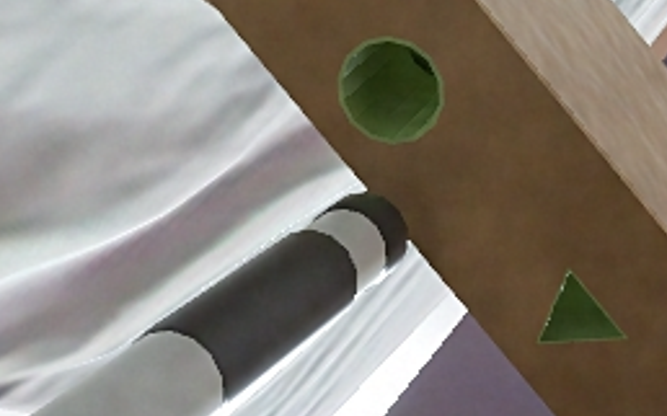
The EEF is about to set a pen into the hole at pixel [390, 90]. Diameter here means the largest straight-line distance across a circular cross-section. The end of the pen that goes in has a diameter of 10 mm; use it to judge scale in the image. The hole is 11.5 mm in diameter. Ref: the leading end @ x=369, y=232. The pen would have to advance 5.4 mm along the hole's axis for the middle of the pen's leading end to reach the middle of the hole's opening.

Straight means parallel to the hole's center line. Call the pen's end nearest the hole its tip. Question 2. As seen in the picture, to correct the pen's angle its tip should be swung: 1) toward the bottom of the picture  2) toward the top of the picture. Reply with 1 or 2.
2
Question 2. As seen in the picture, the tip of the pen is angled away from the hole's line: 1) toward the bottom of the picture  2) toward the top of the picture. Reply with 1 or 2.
1
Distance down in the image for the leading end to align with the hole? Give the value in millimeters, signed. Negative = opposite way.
-15
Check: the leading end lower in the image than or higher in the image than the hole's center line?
Lower
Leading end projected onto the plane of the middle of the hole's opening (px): x=383, y=215
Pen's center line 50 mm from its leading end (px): x=155, y=397
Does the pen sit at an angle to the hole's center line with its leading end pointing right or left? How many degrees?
Right, 3 degrees
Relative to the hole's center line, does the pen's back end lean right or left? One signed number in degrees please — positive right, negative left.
-3
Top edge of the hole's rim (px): x=390, y=41
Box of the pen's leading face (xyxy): [329, 189, 410, 274]
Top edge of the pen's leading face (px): x=371, y=189
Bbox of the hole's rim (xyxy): [342, 42, 438, 138]
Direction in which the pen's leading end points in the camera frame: [0.35, -0.22, 0.91]
